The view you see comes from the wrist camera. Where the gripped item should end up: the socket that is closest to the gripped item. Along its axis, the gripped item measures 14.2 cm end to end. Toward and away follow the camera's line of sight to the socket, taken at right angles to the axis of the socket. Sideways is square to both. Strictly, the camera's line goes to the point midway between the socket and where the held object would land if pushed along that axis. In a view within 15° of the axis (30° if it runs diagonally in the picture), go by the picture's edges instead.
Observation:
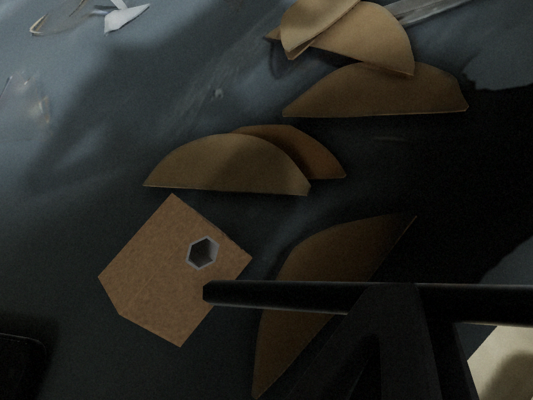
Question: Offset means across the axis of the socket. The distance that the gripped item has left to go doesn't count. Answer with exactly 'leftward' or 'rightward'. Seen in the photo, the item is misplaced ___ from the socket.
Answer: leftward
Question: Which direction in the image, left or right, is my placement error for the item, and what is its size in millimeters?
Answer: Left, 8 mm
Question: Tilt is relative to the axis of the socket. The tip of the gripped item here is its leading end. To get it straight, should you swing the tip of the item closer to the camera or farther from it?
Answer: closer
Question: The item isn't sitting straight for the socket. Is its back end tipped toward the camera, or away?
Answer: Toward
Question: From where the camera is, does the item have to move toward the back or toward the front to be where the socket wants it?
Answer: front
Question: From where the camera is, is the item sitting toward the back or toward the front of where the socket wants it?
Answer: back
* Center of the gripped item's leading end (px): (210,292)
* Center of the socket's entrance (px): (202,253)
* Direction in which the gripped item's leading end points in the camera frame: [-0.75, 0.12, 0.65]
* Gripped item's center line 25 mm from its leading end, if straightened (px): (241,325)
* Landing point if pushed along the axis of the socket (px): (189,268)
